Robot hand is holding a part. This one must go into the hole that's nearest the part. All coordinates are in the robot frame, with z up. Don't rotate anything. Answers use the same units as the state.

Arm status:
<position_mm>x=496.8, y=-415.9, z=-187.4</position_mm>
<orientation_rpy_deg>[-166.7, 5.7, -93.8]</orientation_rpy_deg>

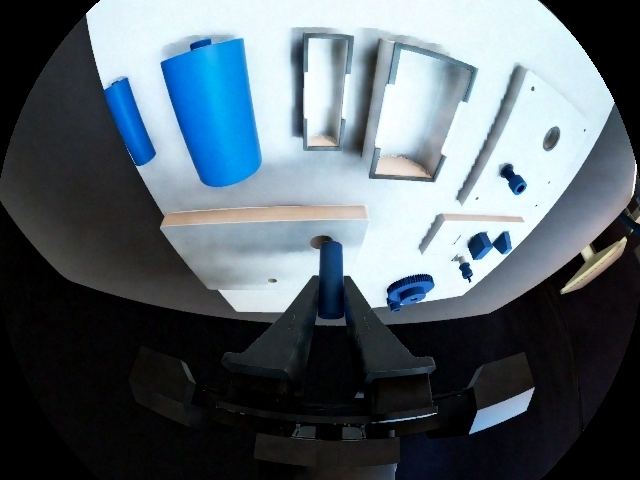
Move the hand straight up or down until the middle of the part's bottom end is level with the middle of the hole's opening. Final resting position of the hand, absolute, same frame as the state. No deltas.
x=496.8, y=-415.9, z=-192.7

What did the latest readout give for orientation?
[-166.7, 5.7, -93.8]
